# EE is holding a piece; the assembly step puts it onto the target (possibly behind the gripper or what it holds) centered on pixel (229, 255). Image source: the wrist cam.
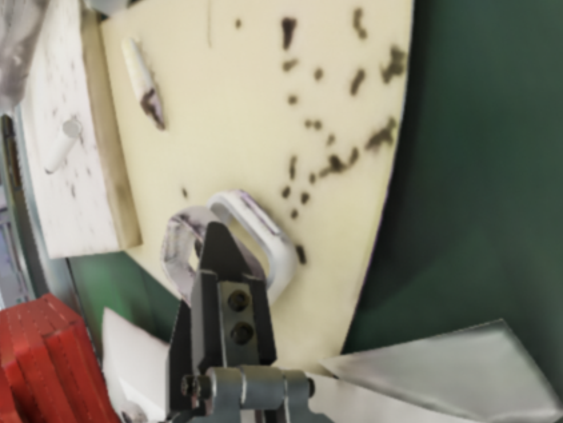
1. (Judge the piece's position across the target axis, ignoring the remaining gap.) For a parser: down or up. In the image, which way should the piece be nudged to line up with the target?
up
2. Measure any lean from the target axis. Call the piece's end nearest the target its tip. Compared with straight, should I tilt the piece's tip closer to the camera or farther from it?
Closer to the camera.
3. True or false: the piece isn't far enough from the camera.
False
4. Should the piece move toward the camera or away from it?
toward
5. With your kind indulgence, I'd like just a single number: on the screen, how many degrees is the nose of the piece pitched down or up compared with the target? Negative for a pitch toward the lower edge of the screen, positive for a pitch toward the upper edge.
+6.8°
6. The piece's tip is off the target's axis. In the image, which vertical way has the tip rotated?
Up
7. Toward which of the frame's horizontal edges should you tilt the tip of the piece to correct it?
Toward the bottom edge
